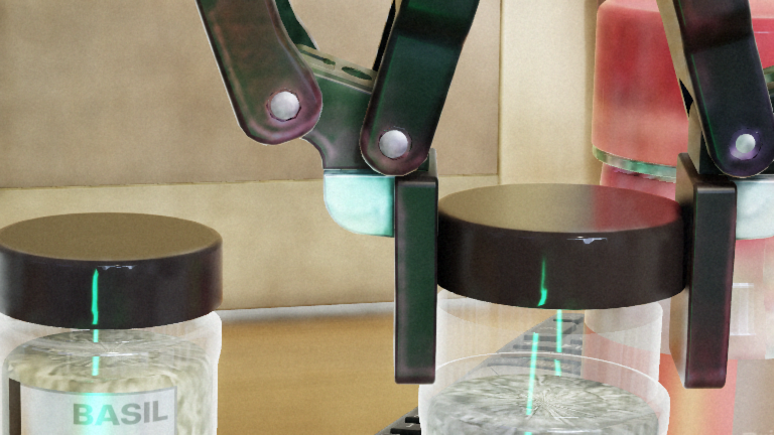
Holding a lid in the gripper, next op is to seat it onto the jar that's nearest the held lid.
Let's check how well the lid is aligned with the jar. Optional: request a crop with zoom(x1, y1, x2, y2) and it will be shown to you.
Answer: zoom(344, 5, 774, 435)
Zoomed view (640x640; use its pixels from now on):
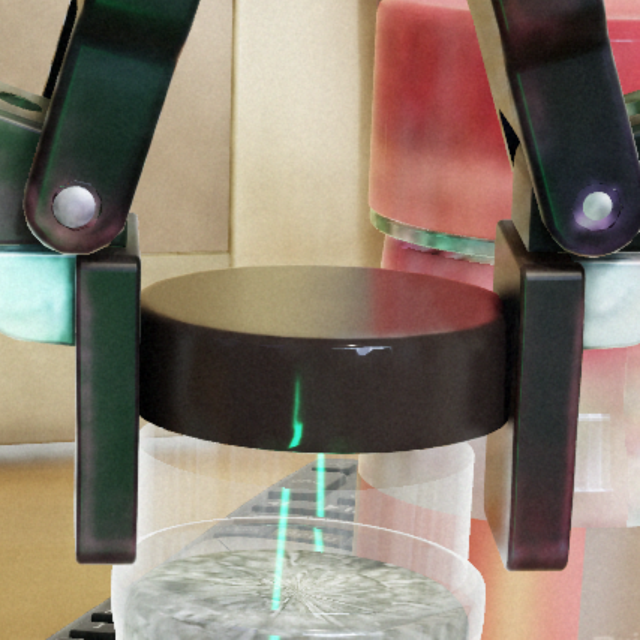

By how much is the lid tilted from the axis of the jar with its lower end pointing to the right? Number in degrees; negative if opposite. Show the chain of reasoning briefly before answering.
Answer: Lower end at [319, 406]
10 mm back along its center line: [322, 323]
If it were straight, that would be at [323, 323]
The difference has a component of 1.7 px to the left
At about 8.57 px/mm, that's 1.7 / 8.57 = 0.2 mm
Its top leans asin(0.2 / 10) = 1° that way, so its lower end points to the right
Answer: 1

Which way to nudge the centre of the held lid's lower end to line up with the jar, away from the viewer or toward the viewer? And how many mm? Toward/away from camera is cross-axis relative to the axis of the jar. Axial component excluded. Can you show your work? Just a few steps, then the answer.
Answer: Lower end at [319, 406], jar at [298, 563]
Gap along the axis ≈ 18.9 mm
Pushed straight on, it lands at [312, 560]
Its miss has a component of 3.4 px away from the viewer
Scale that way ≈ 2.44 px/mm
Offset = 3.4 / 2.44 = 1.4 mm
Answer: toward, 1.4 mm
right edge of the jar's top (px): [485, 573]
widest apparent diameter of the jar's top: 367 px
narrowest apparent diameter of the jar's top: 107 px
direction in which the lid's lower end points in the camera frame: [-0.01, 0.98, 0.21]
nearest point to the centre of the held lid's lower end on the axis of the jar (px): [306, 408]
